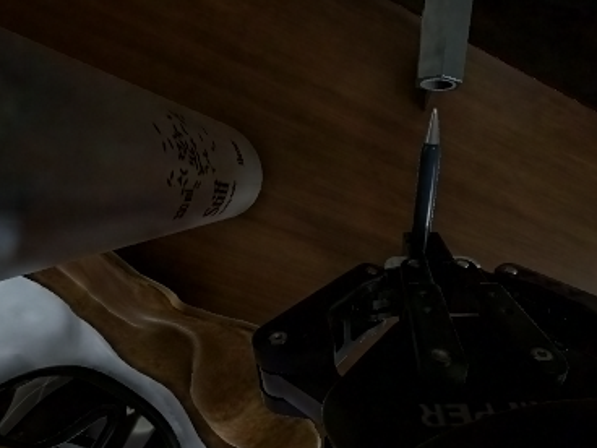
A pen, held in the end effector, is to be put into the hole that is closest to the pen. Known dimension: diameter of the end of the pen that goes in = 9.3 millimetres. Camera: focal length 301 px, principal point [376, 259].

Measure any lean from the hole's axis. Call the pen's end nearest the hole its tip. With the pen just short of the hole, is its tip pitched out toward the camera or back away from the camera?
Out toward the camera
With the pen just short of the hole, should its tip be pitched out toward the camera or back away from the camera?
Back away from the camera
